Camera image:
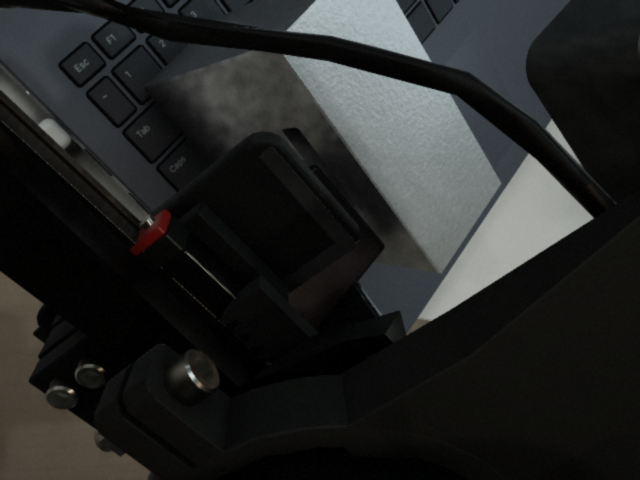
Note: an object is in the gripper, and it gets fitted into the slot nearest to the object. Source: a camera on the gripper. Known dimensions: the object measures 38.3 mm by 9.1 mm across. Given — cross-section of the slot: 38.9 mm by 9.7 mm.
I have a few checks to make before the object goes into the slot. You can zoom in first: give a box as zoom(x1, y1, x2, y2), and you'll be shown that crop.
zoom(250, 100, 490, 340)
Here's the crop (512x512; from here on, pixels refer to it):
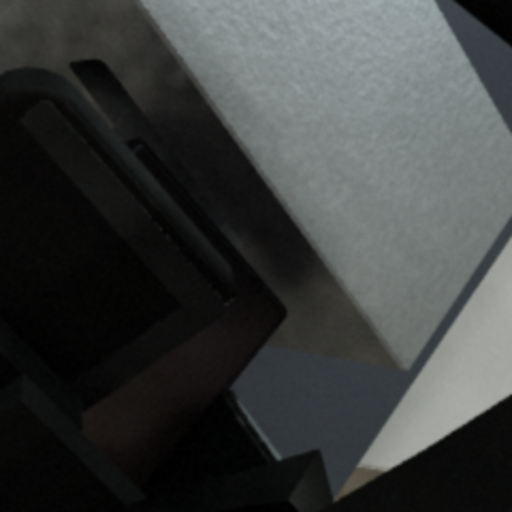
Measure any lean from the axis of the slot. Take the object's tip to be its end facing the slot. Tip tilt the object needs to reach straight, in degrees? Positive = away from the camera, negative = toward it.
+3°
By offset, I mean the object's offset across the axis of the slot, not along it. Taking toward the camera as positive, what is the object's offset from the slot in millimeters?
-1.6 mm
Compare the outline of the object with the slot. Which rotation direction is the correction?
Clockwise
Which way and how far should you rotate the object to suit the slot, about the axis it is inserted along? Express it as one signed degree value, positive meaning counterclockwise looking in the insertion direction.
-6°
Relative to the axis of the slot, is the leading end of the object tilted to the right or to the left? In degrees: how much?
right, 2°
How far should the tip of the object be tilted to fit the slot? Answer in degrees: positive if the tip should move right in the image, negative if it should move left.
-2°
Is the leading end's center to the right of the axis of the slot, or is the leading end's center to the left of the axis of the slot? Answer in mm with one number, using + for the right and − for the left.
12.0
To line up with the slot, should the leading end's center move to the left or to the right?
left
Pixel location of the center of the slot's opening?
[158, 158]
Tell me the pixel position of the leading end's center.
[205, 226]
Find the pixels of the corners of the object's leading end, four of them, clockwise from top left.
[113, 135], [142, 132], [294, 312], [262, 308]
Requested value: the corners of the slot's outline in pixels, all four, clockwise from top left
[64, 62], [101, 58], [246, 248], [207, 245]
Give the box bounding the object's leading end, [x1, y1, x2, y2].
[113, 132, 294, 312]
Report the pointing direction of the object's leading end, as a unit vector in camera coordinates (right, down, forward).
[0.62, -0.73, 0.29]
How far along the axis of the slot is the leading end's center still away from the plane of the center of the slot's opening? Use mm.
3.1 mm
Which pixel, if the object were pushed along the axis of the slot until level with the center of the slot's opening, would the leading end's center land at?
[217, 211]
